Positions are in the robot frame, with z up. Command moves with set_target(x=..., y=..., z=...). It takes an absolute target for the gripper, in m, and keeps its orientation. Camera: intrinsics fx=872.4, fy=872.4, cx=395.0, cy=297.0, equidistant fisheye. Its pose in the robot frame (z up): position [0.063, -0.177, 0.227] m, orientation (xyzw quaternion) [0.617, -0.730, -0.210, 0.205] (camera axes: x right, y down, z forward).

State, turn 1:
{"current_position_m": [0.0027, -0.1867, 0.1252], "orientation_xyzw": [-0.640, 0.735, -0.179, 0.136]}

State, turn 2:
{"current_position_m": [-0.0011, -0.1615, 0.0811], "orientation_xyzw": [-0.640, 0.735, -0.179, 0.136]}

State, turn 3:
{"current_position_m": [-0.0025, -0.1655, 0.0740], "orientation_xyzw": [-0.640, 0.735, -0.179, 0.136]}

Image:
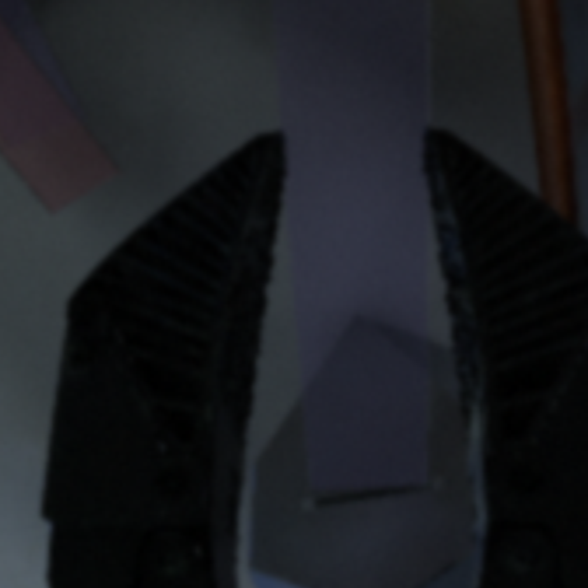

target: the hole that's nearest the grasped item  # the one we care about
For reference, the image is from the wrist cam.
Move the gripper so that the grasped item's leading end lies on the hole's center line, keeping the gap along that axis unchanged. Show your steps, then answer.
Now at [-0.0025, -0.1655, 0.0740]
Move by [0.0000, -0.0004, -0.0005]
x: -0.0025 + 0.0000 = -0.0025
y: -0.1655 - 0.0004 = -0.1659
z: 0.0740 - 0.0005 = 0.0735
Final answer: set_target(x=-0.0025, y=-0.1659, z=0.0735)

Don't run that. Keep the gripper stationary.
set_target(x=-0.0025, y=-0.1655, z=0.0740)
